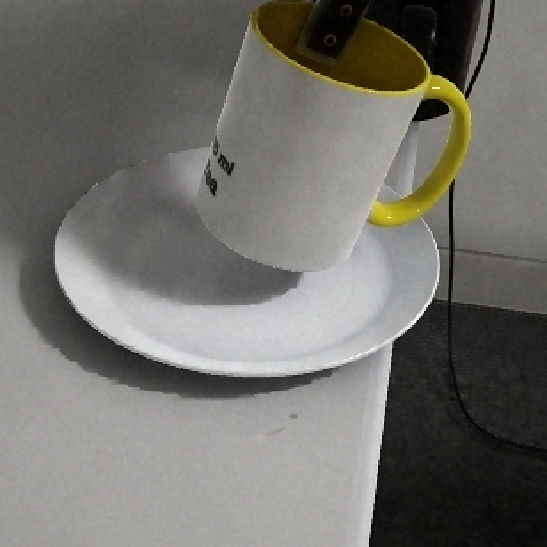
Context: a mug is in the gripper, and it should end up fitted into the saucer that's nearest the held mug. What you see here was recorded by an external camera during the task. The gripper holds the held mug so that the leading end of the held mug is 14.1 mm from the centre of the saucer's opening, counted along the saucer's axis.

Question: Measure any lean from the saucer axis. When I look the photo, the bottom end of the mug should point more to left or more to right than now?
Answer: right

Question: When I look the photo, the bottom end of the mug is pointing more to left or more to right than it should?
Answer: left

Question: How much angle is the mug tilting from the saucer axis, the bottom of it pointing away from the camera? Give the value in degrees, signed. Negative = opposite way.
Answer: -2

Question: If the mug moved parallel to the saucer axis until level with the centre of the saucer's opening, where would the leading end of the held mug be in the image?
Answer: (272, 246)

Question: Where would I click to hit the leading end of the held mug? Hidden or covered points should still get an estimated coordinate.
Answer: (273, 222)

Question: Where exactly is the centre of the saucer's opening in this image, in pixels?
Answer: (247, 244)

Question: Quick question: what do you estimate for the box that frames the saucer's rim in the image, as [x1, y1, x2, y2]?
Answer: [61, 148, 434, 369]

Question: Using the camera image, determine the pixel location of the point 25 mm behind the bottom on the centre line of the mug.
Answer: (290, 179)

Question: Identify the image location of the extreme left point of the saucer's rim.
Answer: (62, 235)

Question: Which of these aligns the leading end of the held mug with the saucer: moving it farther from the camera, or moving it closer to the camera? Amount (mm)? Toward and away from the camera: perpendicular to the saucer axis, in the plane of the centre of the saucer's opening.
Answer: 0 mm

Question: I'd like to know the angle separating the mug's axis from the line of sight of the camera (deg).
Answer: 59

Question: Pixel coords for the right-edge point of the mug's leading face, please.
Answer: (350, 244)

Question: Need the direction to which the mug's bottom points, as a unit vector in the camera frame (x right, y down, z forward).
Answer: [-0.28, 0.74, 0.61]

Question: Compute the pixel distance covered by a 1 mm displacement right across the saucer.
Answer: 2.0

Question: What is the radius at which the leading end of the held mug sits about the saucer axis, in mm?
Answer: 12
